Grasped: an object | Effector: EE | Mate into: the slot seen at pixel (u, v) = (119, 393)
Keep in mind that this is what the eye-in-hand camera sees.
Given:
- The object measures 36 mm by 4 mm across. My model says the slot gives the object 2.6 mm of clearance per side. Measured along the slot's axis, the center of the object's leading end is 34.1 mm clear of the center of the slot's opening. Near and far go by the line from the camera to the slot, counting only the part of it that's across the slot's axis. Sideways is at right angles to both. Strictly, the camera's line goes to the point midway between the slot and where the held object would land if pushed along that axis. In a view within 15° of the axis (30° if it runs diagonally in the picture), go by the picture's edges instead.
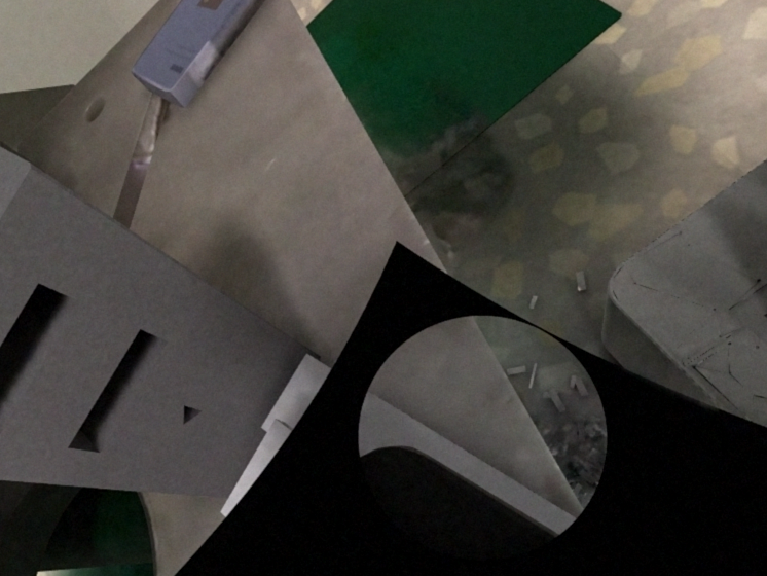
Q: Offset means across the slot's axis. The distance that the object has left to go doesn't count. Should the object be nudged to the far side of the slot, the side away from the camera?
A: No

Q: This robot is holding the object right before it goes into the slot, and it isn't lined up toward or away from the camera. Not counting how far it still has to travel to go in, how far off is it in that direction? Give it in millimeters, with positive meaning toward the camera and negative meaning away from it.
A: -27.0 mm

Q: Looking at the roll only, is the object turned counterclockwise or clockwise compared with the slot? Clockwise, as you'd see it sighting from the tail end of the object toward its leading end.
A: counterclockwise

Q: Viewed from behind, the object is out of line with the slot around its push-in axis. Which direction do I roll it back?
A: Clockwise

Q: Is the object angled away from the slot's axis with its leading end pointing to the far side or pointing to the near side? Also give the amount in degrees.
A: near side, 1°

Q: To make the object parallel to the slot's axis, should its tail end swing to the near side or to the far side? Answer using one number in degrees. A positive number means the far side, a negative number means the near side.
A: -1

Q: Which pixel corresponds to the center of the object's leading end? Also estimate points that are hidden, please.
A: (251, 466)

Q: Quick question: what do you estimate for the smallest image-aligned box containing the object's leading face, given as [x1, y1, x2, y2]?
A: [220, 418, 283, 512]

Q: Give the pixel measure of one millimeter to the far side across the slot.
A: 3.0

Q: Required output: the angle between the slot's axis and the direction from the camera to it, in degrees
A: 35°

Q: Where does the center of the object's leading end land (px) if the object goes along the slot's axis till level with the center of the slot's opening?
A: (196, 417)
